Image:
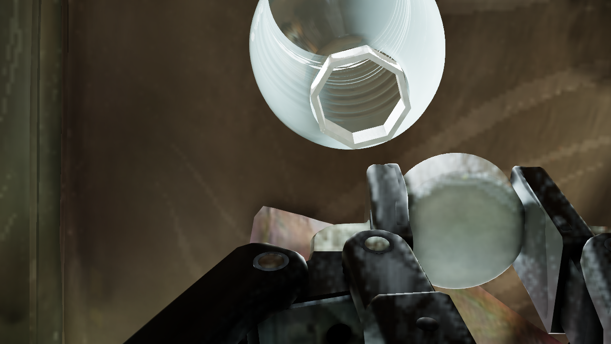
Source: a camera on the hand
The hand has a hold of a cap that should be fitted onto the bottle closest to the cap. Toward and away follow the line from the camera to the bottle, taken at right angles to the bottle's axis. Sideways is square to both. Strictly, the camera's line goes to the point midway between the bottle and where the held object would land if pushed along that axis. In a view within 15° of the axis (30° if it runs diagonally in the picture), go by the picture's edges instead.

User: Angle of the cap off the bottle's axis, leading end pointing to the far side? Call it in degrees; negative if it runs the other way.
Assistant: -1

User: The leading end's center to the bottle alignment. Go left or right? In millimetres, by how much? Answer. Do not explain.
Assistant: 12 mm left

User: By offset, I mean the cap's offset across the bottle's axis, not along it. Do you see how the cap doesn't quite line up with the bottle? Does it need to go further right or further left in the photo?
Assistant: It needs to go further left.

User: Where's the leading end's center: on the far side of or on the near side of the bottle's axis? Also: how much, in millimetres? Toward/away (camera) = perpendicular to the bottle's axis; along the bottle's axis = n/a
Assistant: 27 mm to the far side

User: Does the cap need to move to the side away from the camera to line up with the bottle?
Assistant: No
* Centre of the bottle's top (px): [361, 102]
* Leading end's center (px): [451, 210]
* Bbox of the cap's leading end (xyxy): [388, 152, 515, 264]
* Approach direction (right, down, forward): [0.00, -0.38, 0.93]
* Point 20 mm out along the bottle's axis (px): [367, 128]
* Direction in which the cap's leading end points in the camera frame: [0.02, -0.40, 0.91]
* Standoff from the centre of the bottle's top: 16 mm
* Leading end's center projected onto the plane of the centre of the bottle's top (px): [439, 183]
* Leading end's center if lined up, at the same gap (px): [366, 123]
